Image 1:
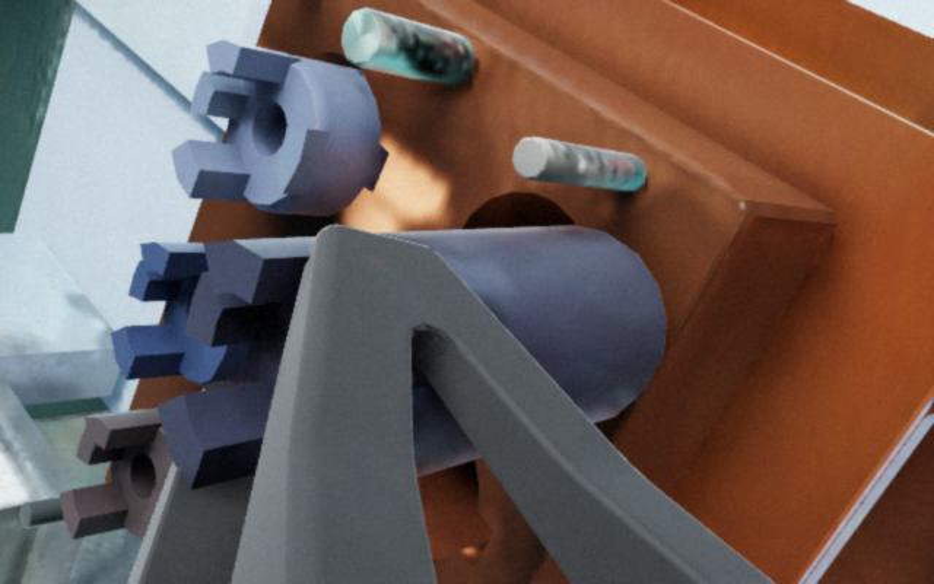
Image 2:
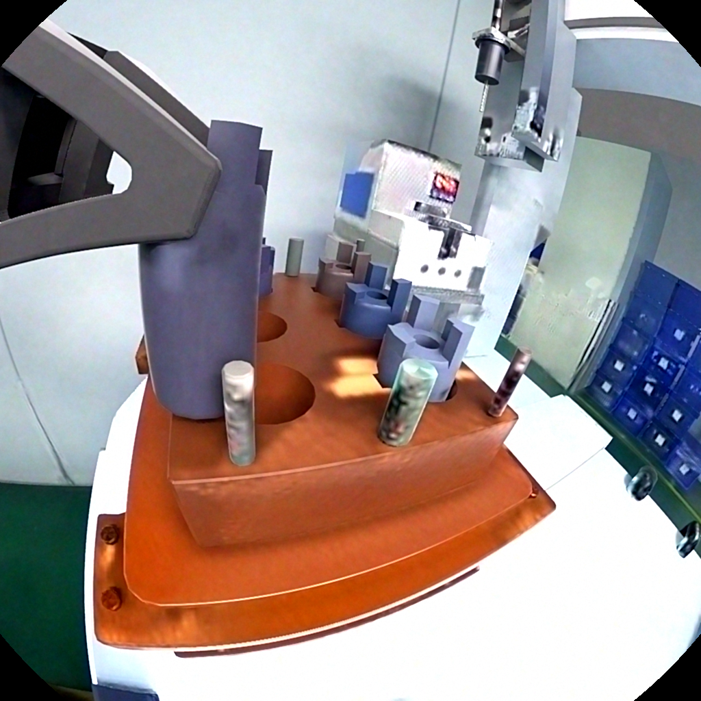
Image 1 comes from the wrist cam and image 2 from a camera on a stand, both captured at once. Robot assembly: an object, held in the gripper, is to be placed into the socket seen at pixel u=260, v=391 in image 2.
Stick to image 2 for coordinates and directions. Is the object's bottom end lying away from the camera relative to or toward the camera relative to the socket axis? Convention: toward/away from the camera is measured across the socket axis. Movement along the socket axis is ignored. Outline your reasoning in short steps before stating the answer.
Image 2: leading end at (205, 385), socket at (260, 391)
Image 1: leading end at (585, 324), socket at (525, 284)
Let g be the gap along the axis, d the offset away from image 2's camera, and s the offset to the right in image 2
s ≈ -16.0 mm
In image 2 it looks 1.0 mm out along the axis: 0.77 g + 0.63 d + 0.07 s = 1.0
In image 1 it looks 6.1 mm across the axis (down is positive): 0.81 d - 0.59 s = 6.1
Solving: g = 6.1 mm, d = -4.1 mm
=> Toward
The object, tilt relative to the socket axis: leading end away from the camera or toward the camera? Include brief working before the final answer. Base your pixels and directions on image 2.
If it were straight, the object would be seen about 52° from end-on
It's seen about 56° from end-on
Its tail end leans 56 - 52 = 4° away from the camera, so its leading end points toward the camera
=> Toward
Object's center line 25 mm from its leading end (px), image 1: (474, 343)
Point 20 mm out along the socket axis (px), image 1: (445, 286)
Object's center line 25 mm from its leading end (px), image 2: (200, 297)
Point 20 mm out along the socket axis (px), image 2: (262, 332)
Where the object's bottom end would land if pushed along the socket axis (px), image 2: (207, 402)
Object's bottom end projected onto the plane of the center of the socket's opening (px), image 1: (606, 322)
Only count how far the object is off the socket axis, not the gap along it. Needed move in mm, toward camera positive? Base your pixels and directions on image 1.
-15.1 mm
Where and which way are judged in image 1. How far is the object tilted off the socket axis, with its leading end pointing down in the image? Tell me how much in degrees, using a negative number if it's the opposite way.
-3
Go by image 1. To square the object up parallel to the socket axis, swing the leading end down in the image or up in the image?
Down
